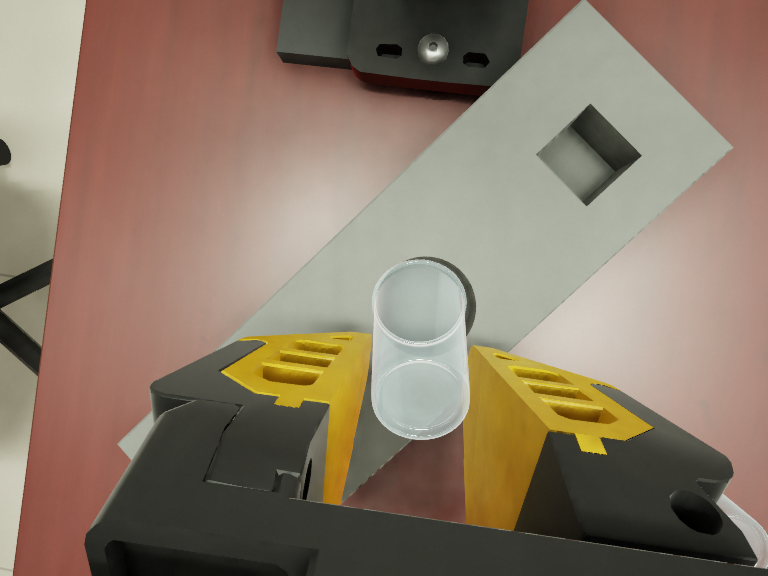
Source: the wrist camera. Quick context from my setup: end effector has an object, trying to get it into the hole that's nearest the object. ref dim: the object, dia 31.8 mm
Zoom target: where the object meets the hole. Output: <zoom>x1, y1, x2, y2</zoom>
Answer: <zoom>300, 170, 550, 420</zoom>
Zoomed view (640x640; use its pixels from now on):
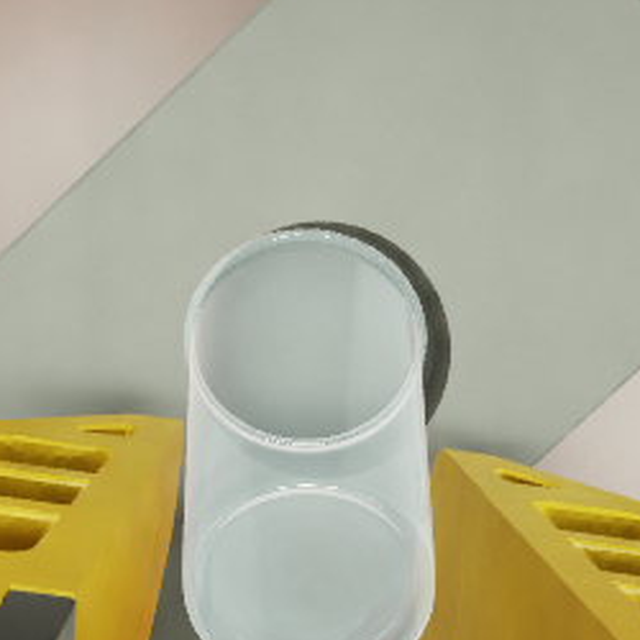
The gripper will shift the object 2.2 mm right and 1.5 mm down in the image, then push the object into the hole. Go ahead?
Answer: Not yet. Swing the object's rear end 23° up in the image, pivoting on its leading end. Then make that move, and slide it straight in.
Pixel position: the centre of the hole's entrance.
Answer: [320, 350]
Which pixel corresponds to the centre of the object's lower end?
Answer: [304, 341]
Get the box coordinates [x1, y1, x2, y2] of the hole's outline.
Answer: [192, 221, 450, 478]
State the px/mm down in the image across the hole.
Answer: 7.3
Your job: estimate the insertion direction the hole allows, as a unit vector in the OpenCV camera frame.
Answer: [0.08, 0.00, 1.00]
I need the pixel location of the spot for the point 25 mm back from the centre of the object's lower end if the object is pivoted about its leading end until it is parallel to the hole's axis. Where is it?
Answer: [302, 348]
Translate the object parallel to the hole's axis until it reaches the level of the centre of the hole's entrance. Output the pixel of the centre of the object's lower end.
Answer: [304, 339]
